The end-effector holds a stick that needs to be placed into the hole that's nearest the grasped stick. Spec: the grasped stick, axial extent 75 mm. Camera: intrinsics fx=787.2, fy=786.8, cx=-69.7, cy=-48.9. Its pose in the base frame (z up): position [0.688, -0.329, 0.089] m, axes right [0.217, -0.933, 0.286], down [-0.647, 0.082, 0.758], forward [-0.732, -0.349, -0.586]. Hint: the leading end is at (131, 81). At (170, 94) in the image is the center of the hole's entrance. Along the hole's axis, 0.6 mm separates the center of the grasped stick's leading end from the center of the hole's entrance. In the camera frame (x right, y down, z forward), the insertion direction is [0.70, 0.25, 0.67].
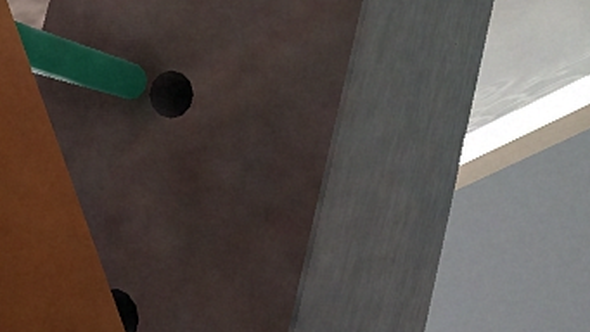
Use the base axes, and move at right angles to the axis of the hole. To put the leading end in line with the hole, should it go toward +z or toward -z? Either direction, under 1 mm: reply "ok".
+z
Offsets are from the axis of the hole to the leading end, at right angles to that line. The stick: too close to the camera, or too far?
Too far
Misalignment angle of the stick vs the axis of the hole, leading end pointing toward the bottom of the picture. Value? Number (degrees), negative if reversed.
1.2
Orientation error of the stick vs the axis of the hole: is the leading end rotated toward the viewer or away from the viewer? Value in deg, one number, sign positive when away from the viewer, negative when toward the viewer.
3.8
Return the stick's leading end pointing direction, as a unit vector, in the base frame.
[-0.55, -0.83, -0.03]
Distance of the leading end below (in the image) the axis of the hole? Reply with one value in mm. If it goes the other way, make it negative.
-0.3
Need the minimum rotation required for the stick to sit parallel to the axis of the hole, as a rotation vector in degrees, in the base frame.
[-2, 1, 4]
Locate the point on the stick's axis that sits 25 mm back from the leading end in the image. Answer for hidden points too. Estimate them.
(30, 49)
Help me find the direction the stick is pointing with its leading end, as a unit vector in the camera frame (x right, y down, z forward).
[0.65, 0.27, 0.71]
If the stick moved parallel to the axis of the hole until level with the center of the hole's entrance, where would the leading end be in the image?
(133, 81)
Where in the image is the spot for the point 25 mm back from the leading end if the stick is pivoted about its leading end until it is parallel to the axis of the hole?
(18, 51)
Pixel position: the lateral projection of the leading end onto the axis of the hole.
(168, 93)
